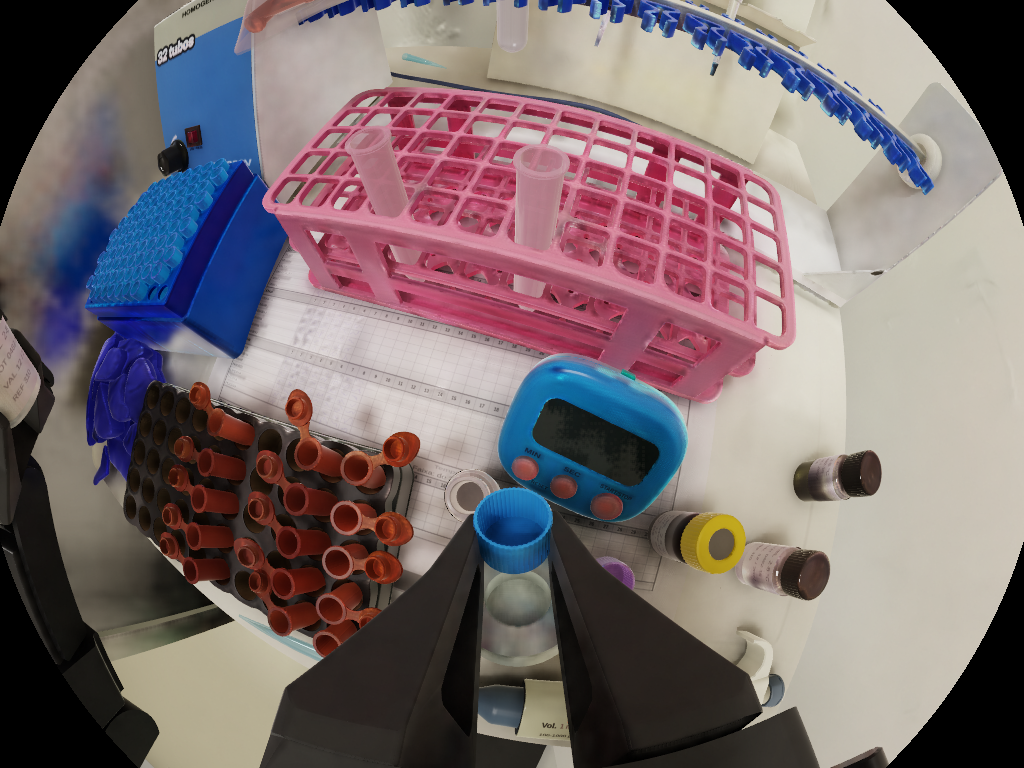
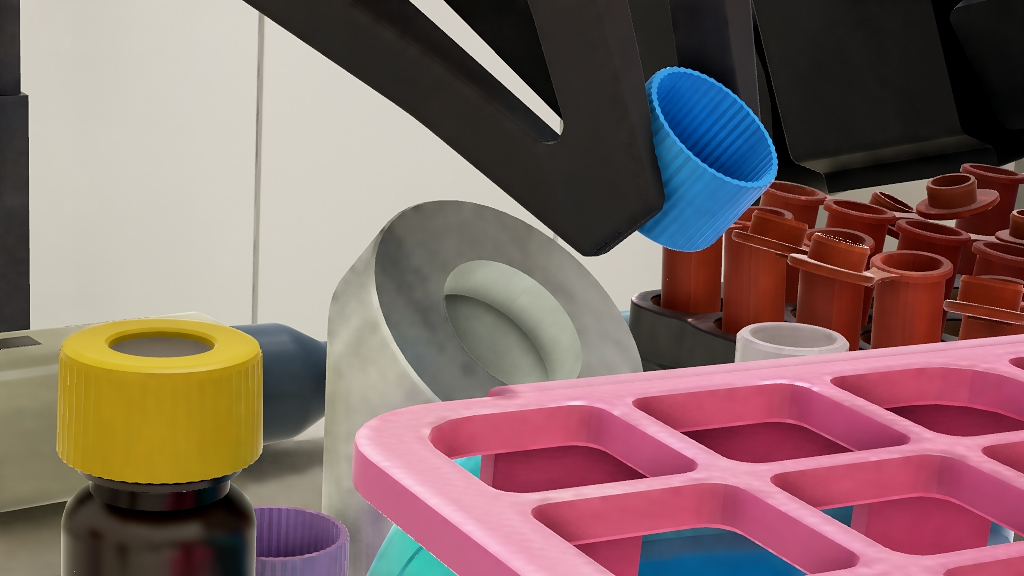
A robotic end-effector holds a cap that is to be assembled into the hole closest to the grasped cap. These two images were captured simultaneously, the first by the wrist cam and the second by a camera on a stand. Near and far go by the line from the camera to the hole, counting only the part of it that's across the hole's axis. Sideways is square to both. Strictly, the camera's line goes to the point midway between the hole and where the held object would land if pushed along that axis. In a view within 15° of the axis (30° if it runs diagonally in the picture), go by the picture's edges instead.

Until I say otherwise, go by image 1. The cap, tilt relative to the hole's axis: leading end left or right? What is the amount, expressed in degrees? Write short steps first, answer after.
Leading end at [514, 544]
10 mm back along its center line: [513, 525]
If it were straight, that would be at [514, 525]
The difference has a component of 0.6 px left
At about 3.68 px/mm, that's 0.6 / 3.68 = 0.2 mm
Its rear end leans asin(0.2 / 10) = 1° that way, so its leading end points right
So: 1 deg right
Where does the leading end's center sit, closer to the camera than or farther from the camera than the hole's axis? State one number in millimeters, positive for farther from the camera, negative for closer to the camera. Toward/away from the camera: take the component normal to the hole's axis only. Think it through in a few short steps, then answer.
Image 1: leading end at [514, 544], hole at [517, 596]
Image 2: leading end at [652, 193], hole at [513, 325]
Let g be the gap along the axis, d the offset away from image 1's camera, and s the offset to the right in image 1
s ≈ -0.2 mm
In image 1 it looks 15.6 mm out along the axis: 0.42 g + 0.91 d = 15.6
In image 2 it looks 25.9 mm out along the axis: 0.79 g - 0.24 d - 0.56 s = 25.9
Solving: g = 33.2 mm, d = 1.8 mm
So: 1.8
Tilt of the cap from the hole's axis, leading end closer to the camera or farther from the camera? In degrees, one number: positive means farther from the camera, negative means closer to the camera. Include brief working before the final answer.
Leading end at [514, 544]
10 mm back along its center line: [513, 525]
If it were straight, that would be at [514, 525]
The difference has a component of 0.2 px closer to the camera
At about 2.9 px/mm, that's 0.2 / 2.9 = 0.1 mm
Its rear end leans asin(0.1 / 10) = 1° that way, so its leading end points farther from the camera
So: 1
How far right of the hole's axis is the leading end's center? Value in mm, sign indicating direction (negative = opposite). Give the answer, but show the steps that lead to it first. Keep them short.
Leading end at [514, 544], hole at [517, 596]
Gap along the axis ≈ 33.2 mm
Pushed straight in, it lands at [516, 592]
Its miss has a component of 0.5 px left
Scale that way ≈ 2.79 px/mm
Offset = 0.5 / 2.79 = 0.2 mm
So: -0.2
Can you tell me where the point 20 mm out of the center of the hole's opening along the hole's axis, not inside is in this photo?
[516, 571]
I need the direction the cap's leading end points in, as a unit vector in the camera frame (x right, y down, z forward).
[0.04, 0.84, 0.53]
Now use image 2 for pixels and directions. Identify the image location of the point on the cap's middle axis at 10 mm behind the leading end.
[696, 146]
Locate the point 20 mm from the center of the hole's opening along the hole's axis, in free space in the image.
[590, 242]
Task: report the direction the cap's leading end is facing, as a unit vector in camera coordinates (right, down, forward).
[-0.54, 0.60, 0.59]
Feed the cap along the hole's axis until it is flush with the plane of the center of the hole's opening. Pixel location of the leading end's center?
[520, 335]
